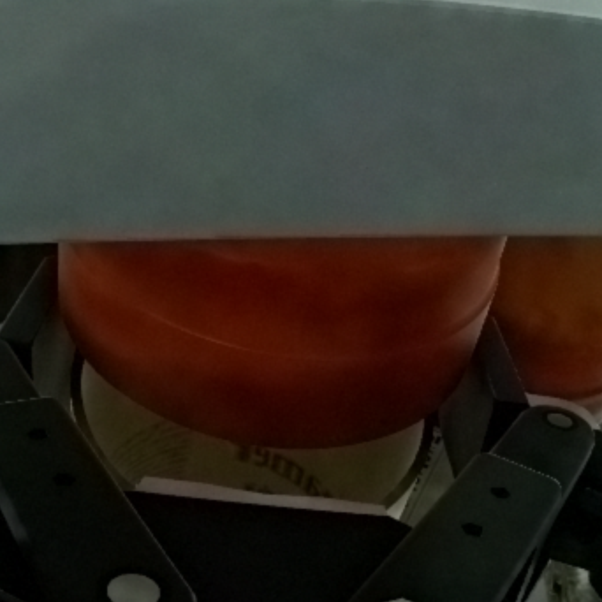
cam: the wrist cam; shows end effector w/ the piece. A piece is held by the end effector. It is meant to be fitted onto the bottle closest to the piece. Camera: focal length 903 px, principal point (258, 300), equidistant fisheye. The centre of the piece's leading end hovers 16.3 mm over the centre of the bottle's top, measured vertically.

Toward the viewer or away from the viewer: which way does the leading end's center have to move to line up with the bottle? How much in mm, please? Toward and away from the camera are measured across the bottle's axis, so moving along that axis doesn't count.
toward, 6.9 mm
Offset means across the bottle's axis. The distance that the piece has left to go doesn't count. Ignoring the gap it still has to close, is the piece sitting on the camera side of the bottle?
No
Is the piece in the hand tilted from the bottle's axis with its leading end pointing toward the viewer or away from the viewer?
toward
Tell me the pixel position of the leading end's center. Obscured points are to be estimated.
(268, 295)
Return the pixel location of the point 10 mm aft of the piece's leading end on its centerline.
(276, 248)
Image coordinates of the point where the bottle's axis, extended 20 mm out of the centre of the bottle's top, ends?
(268, 306)
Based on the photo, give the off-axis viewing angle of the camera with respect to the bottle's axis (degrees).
41°
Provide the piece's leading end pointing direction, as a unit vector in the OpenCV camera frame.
[-0.14, 0.79, 0.60]
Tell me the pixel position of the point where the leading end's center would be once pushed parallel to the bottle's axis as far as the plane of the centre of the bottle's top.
(256, 356)
